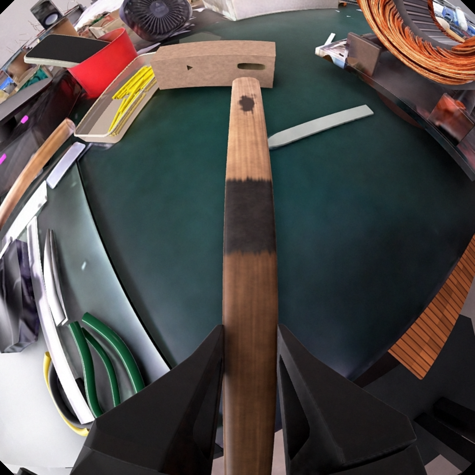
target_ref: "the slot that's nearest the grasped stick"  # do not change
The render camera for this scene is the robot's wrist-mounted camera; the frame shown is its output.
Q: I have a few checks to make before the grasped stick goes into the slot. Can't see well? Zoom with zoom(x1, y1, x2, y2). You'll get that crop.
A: zoom(190, 40, 290, 140)
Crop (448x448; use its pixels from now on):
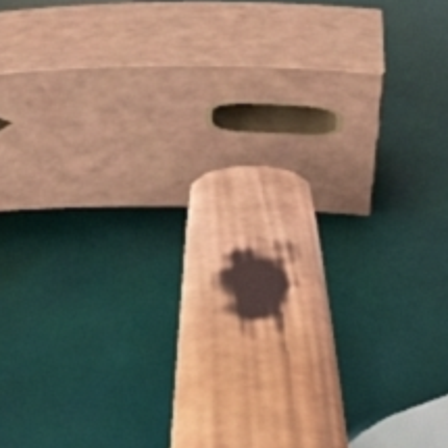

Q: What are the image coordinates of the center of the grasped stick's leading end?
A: (249, 169)

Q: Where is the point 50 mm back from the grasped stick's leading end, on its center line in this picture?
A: (255, 333)

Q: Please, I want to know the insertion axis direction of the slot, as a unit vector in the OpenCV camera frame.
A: [0.10, -0.96, 0.26]

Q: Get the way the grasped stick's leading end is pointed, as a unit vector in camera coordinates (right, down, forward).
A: [0.00, -0.96, 0.28]

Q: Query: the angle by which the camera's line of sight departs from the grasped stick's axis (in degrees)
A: 33 degrees

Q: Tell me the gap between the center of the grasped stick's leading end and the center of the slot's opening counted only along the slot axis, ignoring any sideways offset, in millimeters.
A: 21 mm

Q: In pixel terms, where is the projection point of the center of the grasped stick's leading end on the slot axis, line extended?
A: (267, 170)

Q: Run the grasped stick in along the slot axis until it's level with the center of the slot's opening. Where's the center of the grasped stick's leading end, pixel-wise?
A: (257, 117)

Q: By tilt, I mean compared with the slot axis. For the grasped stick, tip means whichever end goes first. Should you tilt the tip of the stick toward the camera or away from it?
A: toward

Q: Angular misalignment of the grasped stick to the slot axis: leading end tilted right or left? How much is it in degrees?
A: Left, 5 degrees

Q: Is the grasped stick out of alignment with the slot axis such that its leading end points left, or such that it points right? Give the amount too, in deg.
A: Left, 5 degrees

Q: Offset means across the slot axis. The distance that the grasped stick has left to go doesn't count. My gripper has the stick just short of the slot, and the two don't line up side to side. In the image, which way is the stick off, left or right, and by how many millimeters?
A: Left, 3 mm

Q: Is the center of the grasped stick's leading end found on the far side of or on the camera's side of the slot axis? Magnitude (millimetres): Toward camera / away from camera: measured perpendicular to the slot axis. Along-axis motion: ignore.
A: 0 mm

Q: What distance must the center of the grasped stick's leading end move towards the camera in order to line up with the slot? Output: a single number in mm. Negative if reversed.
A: 0
